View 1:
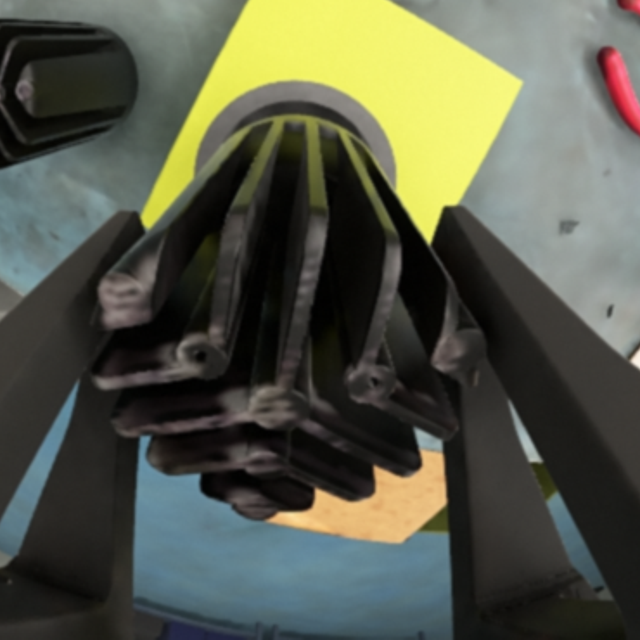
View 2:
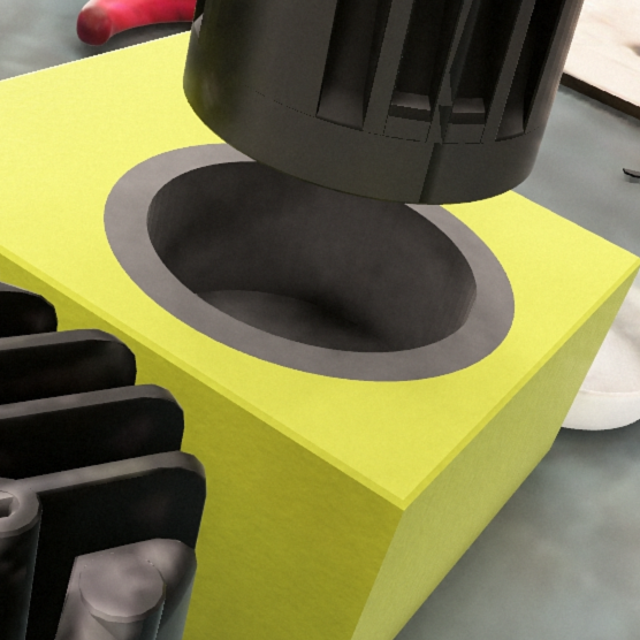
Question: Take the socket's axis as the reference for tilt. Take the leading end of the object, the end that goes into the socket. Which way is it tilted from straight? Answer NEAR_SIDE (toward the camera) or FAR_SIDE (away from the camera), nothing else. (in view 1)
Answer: FAR_SIDE
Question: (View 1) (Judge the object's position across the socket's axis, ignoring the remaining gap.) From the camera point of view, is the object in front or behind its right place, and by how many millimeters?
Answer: Behind, 0.9 mm
